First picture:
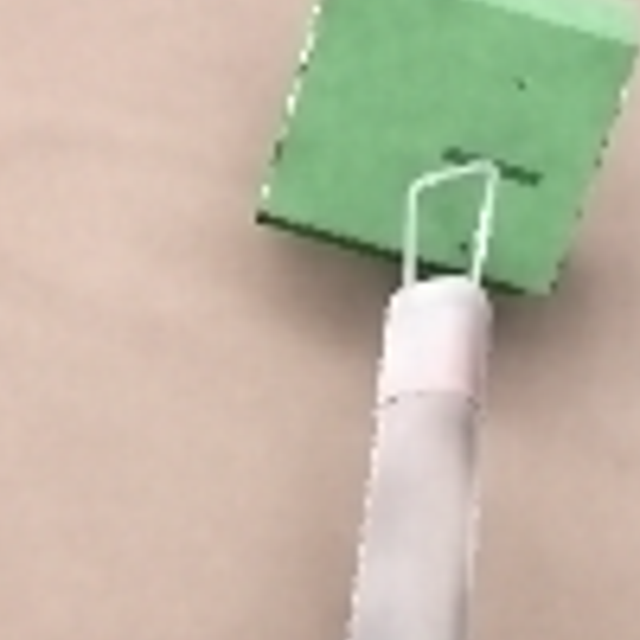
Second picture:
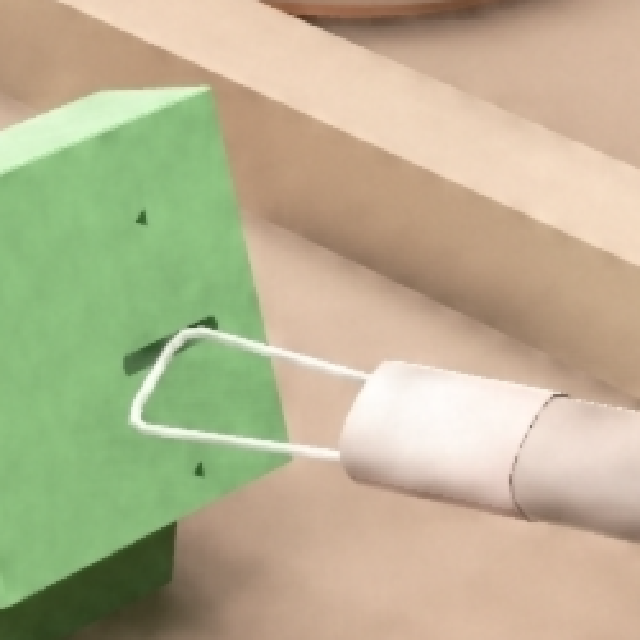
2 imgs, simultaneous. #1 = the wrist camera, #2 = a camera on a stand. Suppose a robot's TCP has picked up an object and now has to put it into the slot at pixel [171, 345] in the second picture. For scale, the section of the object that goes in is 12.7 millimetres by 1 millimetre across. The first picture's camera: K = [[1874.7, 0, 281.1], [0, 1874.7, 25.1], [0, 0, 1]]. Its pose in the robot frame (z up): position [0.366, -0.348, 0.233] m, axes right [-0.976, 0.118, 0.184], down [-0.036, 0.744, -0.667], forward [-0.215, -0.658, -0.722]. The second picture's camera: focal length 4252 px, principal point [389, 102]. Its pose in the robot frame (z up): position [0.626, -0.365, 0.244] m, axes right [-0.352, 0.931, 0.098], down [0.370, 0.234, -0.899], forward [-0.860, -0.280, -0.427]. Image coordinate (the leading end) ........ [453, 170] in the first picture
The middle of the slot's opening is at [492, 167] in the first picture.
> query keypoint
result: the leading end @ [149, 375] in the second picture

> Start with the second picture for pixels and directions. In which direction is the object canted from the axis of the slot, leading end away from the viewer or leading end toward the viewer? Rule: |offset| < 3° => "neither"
toward
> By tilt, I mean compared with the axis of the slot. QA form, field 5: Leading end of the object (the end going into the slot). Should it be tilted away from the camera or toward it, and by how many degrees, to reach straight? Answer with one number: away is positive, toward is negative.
5°
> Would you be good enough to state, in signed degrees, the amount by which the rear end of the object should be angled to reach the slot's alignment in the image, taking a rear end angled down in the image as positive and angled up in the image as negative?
-8°
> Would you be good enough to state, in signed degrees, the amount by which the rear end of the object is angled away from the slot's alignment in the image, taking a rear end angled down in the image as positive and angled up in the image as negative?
+8°
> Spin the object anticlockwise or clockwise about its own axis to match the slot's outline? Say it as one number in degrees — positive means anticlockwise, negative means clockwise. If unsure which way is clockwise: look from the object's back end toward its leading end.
-36
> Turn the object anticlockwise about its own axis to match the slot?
no
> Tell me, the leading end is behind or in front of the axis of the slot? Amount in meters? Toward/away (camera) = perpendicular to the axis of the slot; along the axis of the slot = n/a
in front, 0.004 m
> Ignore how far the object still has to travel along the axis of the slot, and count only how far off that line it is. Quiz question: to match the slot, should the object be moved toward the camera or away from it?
Away from it
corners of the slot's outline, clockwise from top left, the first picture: [445, 146], [543, 174], [539, 187], [441, 159]
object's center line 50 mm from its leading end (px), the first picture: [430, 432]
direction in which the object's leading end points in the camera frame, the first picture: [0.13, -0.53, 0.84]
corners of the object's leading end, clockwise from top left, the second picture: [174, 326], [179, 332], [124, 424], [120, 419]
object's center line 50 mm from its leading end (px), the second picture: [564, 461]
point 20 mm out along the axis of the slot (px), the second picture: [319, 347]
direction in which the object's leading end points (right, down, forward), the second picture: [-0.79, -0.12, 0.61]
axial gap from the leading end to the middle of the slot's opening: 0.001 m
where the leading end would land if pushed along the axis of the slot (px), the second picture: [140, 375]
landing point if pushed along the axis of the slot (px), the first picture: [454, 166]
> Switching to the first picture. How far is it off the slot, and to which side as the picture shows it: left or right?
5 mm to the left
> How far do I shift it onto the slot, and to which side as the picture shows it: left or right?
5 mm to the right
